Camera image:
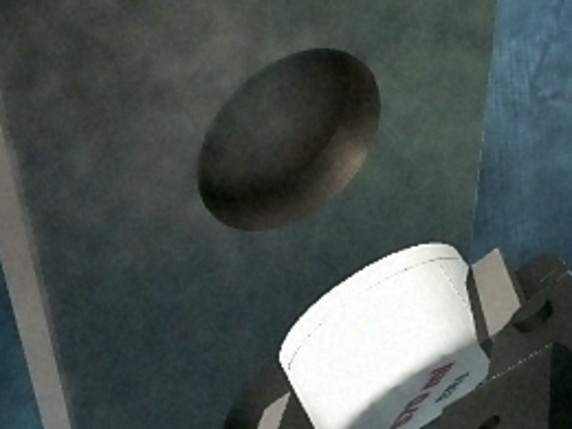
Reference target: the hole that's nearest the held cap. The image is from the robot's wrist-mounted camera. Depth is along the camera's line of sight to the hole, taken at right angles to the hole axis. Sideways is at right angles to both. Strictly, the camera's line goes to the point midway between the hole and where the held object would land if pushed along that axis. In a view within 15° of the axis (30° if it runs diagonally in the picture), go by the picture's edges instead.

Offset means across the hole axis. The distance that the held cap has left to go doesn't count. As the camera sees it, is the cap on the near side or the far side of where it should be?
the far side
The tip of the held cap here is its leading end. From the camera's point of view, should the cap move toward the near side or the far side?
Toward the near side.
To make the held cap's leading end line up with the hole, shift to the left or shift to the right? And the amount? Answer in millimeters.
right, 9.1 mm
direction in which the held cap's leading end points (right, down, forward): [-0.51, -0.69, 0.51]
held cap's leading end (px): (369, 305)
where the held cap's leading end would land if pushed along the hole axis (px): (278, 202)
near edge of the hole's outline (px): (241, 82)
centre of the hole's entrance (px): (293, 142)
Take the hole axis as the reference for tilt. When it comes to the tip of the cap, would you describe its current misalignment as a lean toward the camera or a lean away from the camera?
Toward
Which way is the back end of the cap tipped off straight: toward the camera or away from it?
The back end is tipped away from the camera.
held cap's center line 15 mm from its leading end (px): (419, 387)
